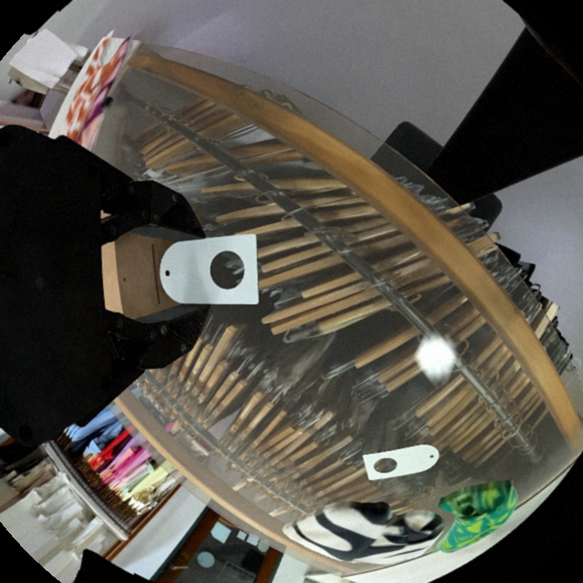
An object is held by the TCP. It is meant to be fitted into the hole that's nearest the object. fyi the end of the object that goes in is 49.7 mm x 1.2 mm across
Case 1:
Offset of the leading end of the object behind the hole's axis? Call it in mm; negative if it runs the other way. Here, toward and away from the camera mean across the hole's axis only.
4.5
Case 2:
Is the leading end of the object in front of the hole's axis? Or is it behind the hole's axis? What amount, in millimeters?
Behind, 4.5 mm
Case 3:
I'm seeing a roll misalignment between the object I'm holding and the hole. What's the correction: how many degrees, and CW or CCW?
3.8° CCW
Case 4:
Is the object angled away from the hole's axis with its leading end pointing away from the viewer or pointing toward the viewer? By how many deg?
Toward, 5.1 degrees
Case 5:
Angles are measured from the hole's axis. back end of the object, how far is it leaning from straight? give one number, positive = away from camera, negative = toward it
+5.1°
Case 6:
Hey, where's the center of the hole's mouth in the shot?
(155, 274)
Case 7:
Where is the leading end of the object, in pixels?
(160, 273)
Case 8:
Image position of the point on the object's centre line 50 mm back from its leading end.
(209, 270)
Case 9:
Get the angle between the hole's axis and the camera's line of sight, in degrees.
43.0 degrees
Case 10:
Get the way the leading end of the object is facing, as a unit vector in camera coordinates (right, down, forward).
[-0.98, 0.01, 0.20]
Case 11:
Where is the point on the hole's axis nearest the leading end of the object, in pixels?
(156, 274)
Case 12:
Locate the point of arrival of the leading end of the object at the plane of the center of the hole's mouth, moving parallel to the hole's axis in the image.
(159, 273)
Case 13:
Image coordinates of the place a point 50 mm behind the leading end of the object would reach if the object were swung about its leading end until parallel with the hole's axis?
(206, 270)
